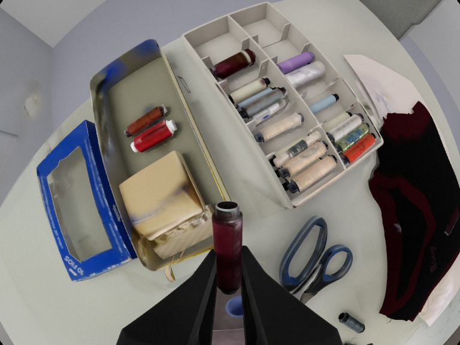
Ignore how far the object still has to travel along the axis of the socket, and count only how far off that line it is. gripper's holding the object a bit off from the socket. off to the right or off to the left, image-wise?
to the left
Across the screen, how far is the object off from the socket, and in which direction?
3.9 mm to the left
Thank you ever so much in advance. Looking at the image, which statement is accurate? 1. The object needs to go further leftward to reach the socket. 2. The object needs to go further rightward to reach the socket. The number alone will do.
2
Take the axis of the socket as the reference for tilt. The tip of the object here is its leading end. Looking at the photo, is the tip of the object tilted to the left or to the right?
To the left.
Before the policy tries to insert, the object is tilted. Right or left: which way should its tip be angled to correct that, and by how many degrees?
Right, 9 degrees
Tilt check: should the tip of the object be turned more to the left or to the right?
right
